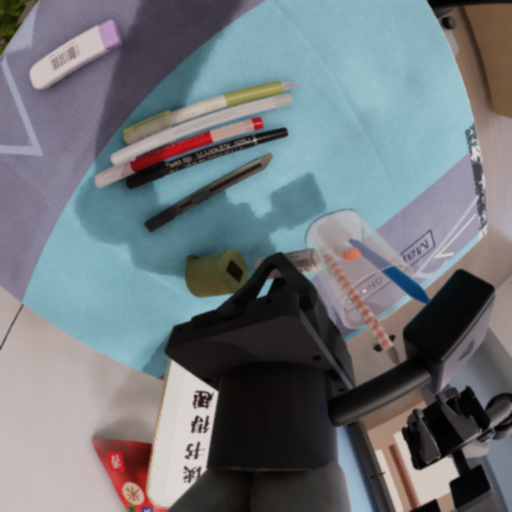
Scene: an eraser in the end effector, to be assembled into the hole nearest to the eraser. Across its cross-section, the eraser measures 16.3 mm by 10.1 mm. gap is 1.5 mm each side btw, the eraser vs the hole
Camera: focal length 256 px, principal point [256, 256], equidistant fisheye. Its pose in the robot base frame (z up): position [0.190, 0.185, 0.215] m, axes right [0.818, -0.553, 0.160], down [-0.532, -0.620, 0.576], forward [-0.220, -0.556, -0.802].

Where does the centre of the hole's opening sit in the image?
[235, 271]
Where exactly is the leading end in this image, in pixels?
[259, 269]
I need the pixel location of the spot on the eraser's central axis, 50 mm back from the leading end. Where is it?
[316, 259]
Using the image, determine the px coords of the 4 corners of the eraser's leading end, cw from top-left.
[255, 259], [265, 271], [263, 280], [252, 268]
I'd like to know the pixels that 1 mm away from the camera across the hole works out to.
0.7
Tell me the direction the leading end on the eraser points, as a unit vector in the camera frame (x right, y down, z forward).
[-0.81, 0.17, 0.57]
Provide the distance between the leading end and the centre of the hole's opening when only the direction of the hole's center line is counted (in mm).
26.8 mm
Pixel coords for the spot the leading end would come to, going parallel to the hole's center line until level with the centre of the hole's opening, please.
[234, 274]
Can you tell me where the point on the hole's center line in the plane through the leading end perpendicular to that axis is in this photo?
[259, 266]
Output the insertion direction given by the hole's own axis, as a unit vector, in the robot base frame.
[-0.88, 0.00, -0.48]
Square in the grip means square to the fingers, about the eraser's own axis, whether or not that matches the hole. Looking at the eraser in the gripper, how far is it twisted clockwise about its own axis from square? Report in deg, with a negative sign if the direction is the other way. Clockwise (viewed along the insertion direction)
-7
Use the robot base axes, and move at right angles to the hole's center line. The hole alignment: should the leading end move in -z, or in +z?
-z
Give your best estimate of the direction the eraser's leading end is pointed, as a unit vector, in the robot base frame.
[-0.88, 0.02, -0.48]
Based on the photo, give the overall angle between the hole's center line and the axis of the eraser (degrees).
1 deg
